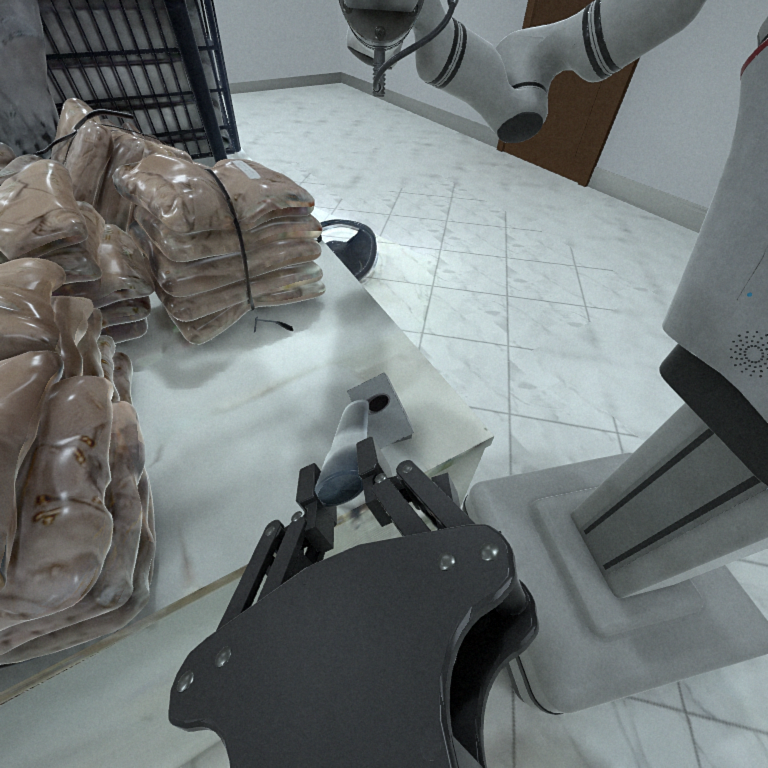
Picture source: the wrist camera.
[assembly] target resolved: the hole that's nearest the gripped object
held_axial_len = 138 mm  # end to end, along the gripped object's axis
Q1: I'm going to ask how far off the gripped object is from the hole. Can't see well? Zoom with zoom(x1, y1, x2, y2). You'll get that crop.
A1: zoom(310, 370, 410, 470)
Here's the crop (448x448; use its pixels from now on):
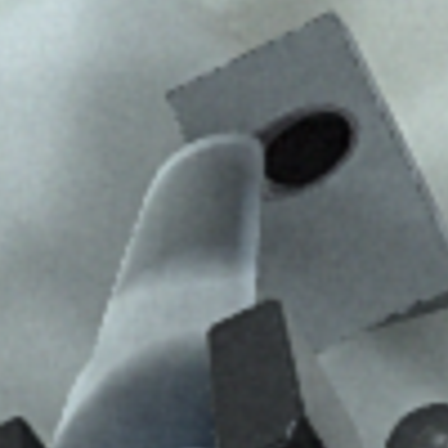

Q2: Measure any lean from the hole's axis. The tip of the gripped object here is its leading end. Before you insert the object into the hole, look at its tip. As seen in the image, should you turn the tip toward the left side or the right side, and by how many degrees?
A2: The right side, 5 degrees

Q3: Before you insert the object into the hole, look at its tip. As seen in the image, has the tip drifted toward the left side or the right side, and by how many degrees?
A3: The left side, 5 degrees

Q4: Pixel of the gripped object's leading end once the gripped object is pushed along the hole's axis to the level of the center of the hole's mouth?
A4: (218, 168)

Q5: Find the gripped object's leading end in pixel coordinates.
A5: (207, 171)

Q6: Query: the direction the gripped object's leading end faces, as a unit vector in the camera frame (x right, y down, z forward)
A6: [-0.03, -0.16, 0.99]

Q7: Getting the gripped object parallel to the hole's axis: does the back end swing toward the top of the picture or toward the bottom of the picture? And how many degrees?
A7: 11 deg up

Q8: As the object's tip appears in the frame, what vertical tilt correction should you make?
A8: Tip tilted down

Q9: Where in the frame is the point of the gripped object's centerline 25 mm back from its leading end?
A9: (199, 208)

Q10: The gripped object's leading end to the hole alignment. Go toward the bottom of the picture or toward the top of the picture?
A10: Up

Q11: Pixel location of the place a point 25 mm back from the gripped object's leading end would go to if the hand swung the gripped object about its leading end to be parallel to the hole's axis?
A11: (183, 176)
